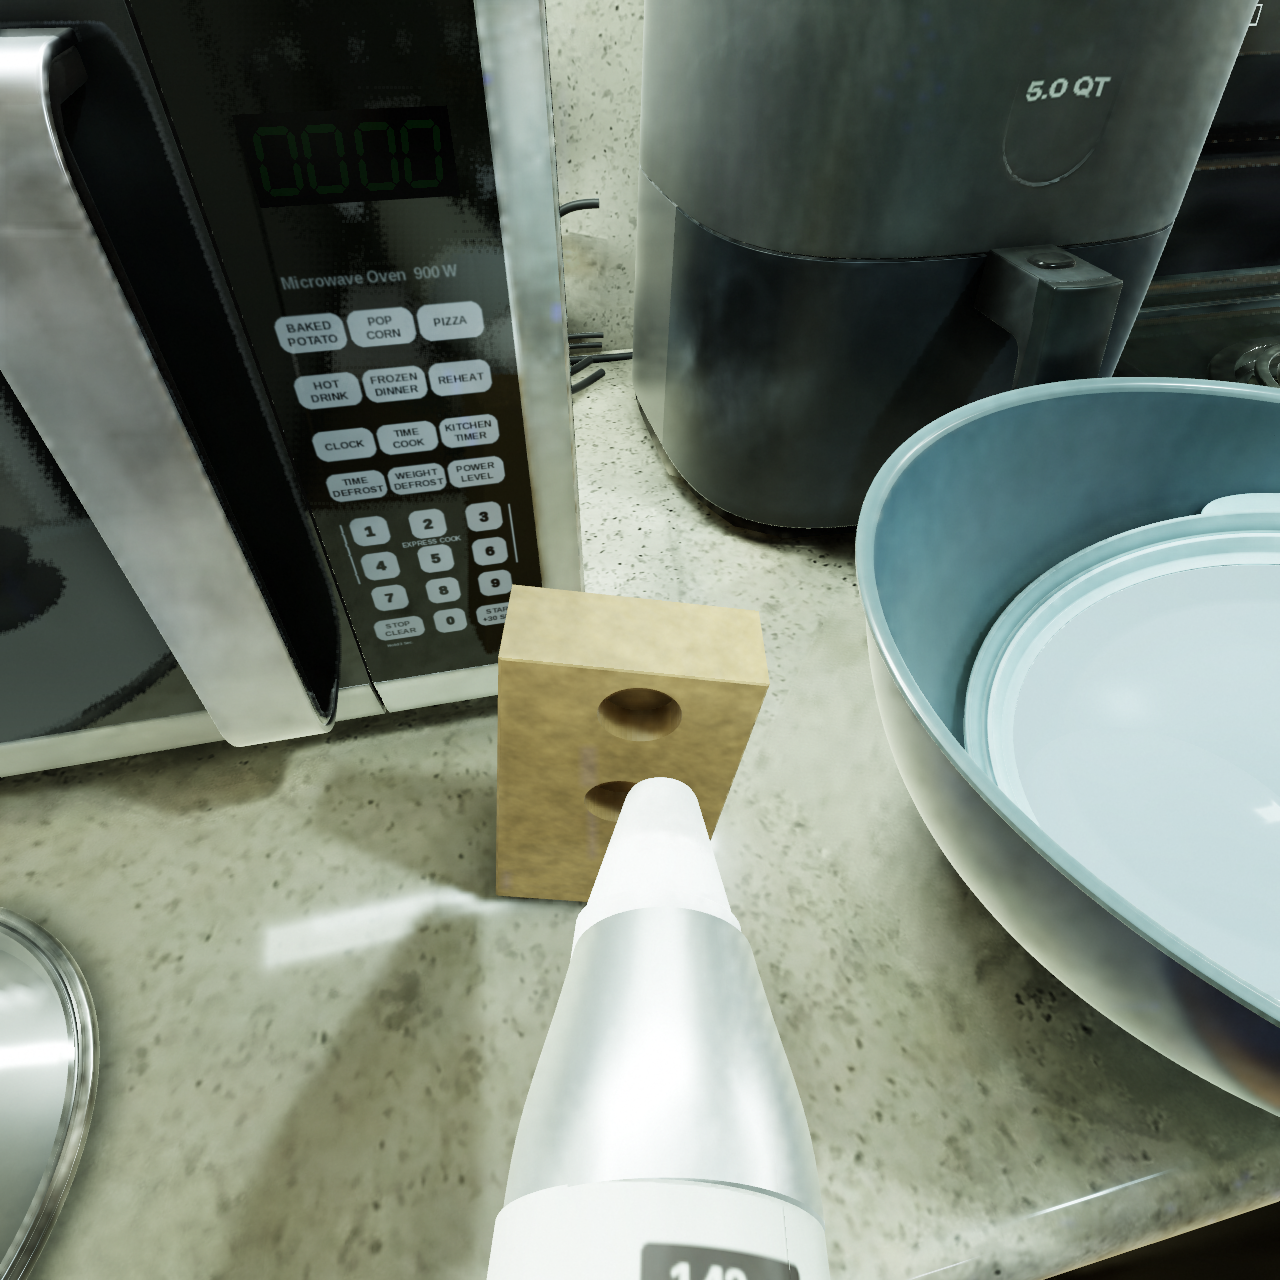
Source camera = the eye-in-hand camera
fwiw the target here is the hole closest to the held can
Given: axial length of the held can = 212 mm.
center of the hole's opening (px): (639, 715)
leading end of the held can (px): (661, 794)
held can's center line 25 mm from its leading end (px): (660, 878)
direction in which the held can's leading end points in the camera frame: [0.04, -0.62, 0.78]
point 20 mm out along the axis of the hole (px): (639, 775)
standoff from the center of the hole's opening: 23 mm
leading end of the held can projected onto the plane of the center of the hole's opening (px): (660, 723)
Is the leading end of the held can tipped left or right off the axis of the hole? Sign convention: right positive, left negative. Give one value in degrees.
1.6
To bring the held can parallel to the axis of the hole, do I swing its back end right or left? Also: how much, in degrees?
1.6° right
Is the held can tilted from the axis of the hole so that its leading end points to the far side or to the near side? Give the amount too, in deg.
6.1° to the far side
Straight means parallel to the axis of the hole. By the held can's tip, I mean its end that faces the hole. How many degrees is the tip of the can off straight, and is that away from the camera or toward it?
6.1°, away from the camera
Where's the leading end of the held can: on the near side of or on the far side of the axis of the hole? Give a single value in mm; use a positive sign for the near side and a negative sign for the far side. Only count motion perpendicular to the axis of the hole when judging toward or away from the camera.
-4
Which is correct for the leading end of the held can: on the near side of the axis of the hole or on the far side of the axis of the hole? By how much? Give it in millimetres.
4 mm to the far side
